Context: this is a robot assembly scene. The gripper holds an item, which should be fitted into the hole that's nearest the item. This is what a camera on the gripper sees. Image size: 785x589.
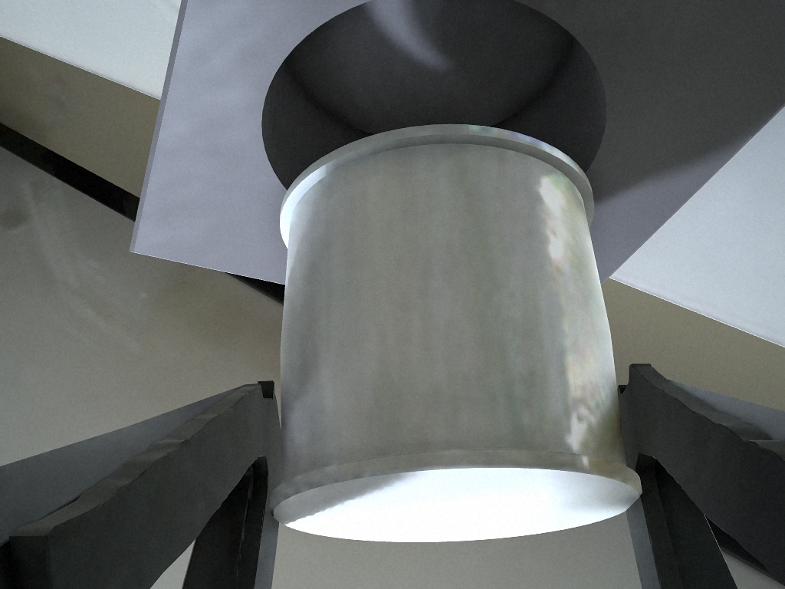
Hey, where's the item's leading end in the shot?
(435, 218)
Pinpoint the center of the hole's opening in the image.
(433, 139)
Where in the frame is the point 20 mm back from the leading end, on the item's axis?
(442, 335)
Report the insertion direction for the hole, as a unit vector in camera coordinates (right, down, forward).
[-0.01, -0.82, 0.58]
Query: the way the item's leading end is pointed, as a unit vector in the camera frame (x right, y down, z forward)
[-0.03, -0.90, 0.44]
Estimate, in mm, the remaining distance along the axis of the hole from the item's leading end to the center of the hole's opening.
9.0 mm
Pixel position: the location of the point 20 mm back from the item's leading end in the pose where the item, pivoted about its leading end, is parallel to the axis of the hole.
(441, 325)
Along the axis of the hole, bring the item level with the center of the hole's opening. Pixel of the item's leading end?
(433, 177)
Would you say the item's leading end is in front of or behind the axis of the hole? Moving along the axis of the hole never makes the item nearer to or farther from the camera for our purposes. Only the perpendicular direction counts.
behind
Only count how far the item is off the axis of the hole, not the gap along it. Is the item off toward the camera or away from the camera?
away from the camera
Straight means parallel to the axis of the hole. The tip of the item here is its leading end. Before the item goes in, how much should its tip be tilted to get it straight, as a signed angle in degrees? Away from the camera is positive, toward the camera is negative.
+9°
